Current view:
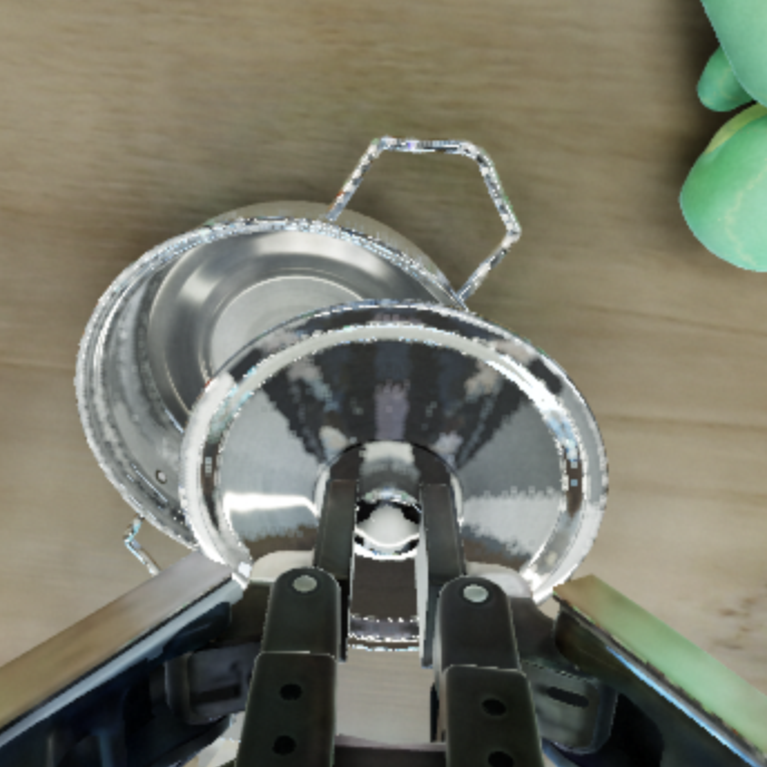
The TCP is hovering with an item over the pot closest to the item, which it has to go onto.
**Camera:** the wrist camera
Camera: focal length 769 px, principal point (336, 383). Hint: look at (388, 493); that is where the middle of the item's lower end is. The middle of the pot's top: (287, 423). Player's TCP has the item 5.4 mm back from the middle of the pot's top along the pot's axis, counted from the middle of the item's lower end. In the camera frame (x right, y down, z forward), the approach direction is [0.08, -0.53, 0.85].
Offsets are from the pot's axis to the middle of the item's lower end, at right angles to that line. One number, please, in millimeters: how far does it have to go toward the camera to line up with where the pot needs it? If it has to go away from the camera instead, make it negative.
+12.2 mm

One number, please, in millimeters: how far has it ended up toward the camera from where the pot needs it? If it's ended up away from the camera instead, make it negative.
-12.2 mm

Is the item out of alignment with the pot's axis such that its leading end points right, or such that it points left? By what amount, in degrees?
0°

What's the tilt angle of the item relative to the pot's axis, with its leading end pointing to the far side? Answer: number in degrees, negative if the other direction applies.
3
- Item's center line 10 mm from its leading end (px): (387, 520)
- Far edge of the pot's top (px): (273, 575)
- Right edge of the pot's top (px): (501, 452)
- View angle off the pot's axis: 36°
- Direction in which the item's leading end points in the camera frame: [0.07, -0.48, 0.87]
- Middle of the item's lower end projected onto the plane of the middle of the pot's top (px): (388, 478)
